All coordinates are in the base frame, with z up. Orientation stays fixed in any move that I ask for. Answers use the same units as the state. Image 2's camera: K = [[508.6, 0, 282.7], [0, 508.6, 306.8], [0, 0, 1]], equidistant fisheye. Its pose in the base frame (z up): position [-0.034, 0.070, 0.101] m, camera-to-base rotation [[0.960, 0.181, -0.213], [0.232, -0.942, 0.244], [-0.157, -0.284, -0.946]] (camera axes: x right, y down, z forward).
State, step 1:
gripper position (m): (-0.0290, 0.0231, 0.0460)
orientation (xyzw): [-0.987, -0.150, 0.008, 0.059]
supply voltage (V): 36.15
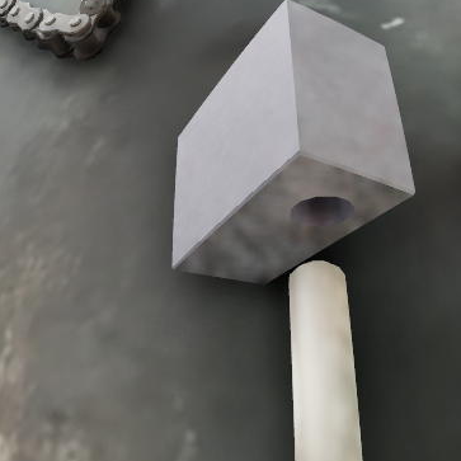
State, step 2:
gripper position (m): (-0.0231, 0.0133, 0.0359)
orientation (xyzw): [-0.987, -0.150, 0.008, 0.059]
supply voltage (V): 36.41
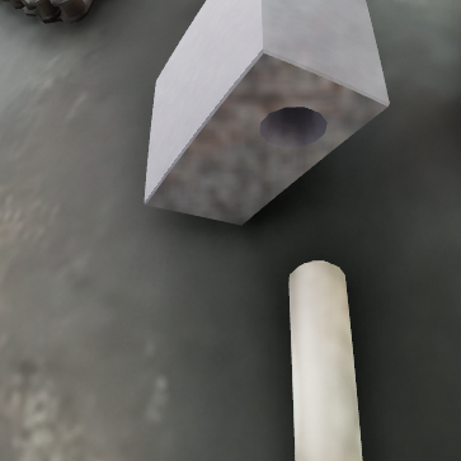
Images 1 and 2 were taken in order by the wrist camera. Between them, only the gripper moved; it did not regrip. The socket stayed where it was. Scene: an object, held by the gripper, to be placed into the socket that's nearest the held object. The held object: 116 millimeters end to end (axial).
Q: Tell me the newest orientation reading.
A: [-0.987, -0.150, 0.008, 0.059]
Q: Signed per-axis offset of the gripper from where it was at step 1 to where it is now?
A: (0.0059, -0.0098, -0.0101)
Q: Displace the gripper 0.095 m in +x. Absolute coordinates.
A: (0.0719, 0.0133, 0.0359)
